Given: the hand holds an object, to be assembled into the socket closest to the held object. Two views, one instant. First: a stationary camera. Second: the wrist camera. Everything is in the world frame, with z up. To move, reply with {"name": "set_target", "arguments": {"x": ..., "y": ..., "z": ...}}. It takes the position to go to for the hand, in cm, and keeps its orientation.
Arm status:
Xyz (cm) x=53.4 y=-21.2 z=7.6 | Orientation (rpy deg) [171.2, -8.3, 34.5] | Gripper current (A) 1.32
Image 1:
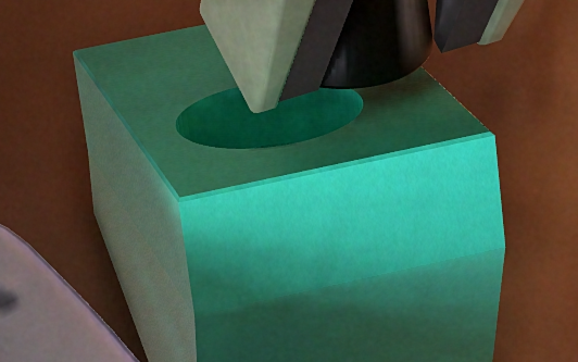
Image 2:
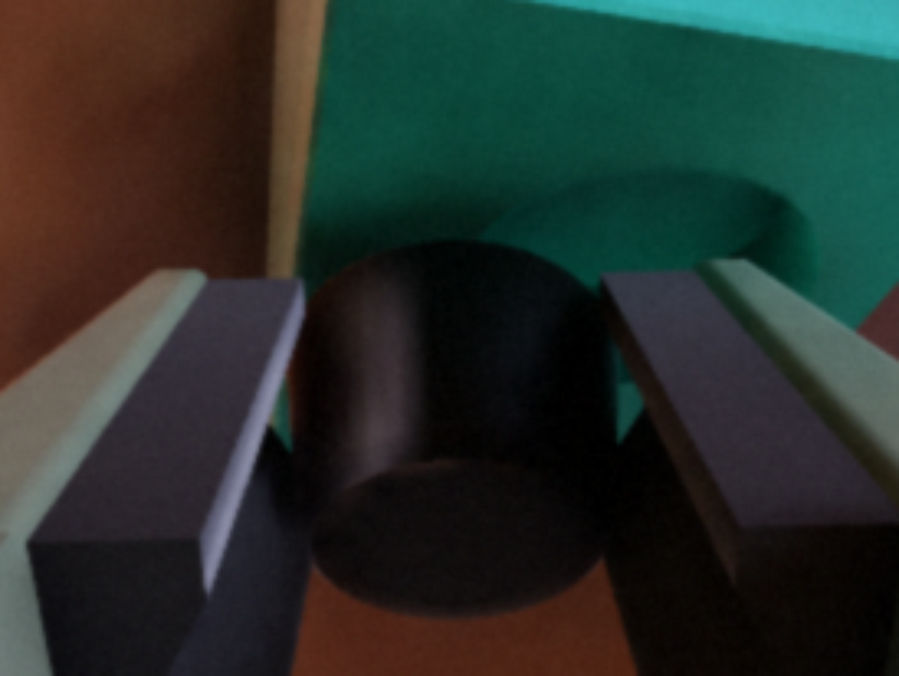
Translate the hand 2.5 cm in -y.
{"name": "set_target", "arguments": {"x": 53.4, "y": -23.7, "z": 7.6}}
